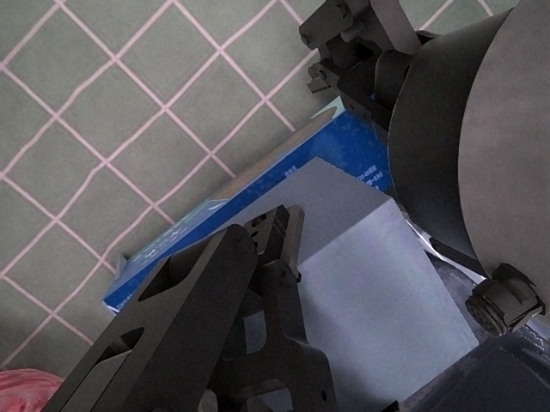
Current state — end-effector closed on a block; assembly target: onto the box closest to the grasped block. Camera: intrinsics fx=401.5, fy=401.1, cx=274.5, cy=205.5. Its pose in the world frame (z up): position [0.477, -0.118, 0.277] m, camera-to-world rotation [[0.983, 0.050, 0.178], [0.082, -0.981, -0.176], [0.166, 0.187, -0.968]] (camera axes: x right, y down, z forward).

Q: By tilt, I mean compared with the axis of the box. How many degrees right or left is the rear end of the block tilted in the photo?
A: 3° right.

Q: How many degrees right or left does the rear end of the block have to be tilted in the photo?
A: 3° left.

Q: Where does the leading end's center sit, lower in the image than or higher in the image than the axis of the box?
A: Lower

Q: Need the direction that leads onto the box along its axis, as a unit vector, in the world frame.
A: [0.00, 0.00, -1.00]

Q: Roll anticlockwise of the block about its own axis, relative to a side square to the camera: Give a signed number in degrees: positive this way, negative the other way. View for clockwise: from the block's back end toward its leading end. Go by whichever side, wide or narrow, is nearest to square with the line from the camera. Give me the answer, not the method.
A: +1

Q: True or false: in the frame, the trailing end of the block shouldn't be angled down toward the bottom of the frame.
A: True

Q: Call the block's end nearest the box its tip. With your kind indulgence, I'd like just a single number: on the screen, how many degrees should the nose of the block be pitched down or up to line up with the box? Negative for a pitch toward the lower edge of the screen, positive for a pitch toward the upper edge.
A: -6°

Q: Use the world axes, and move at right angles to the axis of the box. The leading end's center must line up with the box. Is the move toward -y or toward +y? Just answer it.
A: +y

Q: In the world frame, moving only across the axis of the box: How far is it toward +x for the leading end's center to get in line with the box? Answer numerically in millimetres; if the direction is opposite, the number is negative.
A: -3.2

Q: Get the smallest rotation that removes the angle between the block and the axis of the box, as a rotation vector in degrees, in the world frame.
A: [-6, -4, 0]
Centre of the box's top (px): (288, 210)
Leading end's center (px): (298, 253)
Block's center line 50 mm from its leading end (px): (334, 305)
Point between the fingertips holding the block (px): (328, 285)
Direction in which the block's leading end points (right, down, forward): [-0.22, -0.29, 0.93]
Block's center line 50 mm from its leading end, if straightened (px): (327, 293)
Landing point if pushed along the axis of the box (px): (291, 243)
